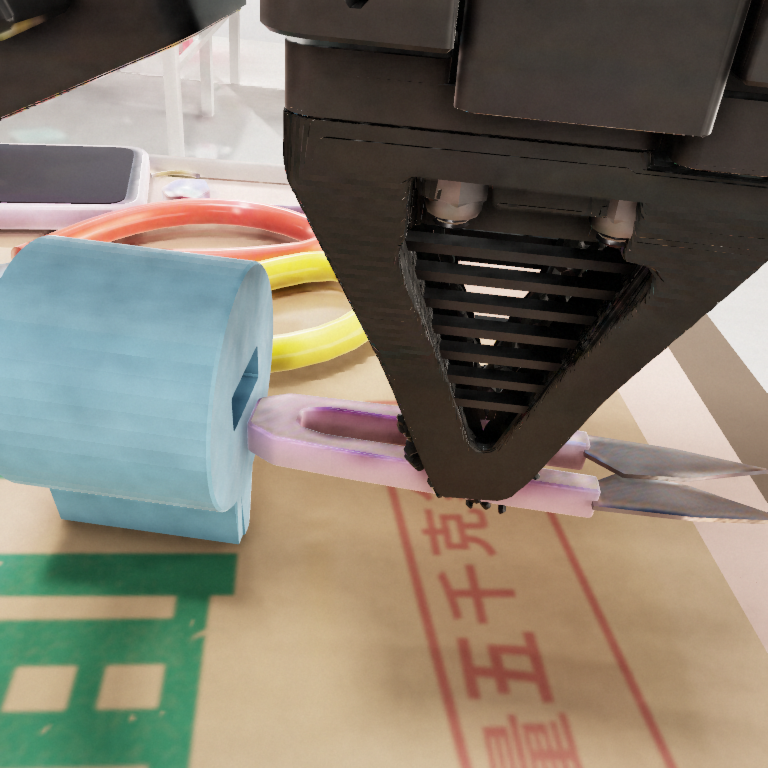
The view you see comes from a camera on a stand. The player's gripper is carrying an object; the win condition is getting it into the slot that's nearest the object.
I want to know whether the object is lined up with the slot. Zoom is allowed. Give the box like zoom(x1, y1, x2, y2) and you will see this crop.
zoom(190, 270, 490, 570)
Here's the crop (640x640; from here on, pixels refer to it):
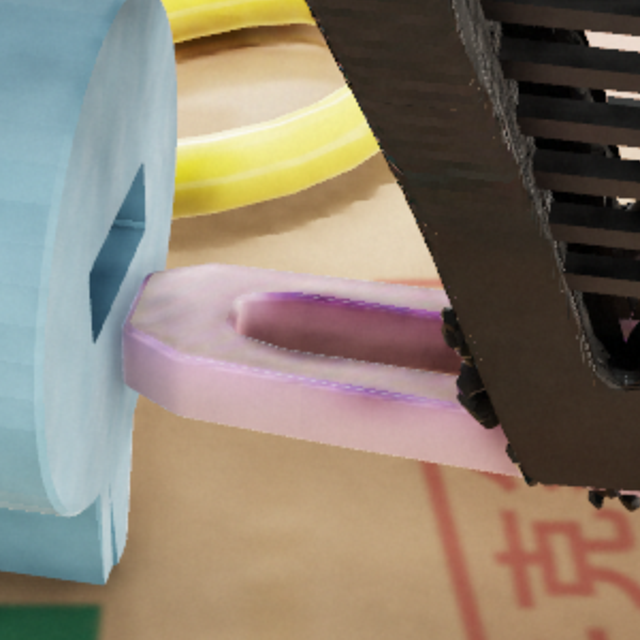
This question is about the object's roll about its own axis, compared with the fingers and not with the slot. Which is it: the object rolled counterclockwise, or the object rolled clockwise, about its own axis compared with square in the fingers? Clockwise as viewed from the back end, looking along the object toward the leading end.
Clockwise
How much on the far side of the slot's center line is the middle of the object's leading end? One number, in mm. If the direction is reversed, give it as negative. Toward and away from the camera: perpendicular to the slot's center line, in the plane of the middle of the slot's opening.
9
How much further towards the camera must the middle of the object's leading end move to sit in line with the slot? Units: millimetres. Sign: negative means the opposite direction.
9
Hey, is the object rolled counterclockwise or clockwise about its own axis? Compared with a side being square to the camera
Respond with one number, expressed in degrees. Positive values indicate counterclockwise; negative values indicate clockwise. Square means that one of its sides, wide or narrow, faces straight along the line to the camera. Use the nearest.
35
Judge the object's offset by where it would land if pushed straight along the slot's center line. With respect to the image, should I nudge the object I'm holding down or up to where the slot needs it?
up
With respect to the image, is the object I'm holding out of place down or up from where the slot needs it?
down
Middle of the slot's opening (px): [119, 249]
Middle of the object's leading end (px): [132, 328]
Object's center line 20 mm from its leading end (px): [338, 357]
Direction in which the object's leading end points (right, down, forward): [-0.99, -0.14, 0.02]
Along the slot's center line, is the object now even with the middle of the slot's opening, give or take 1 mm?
Yes
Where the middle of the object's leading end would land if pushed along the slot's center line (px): [128, 327]
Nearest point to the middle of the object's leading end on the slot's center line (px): [123, 250]
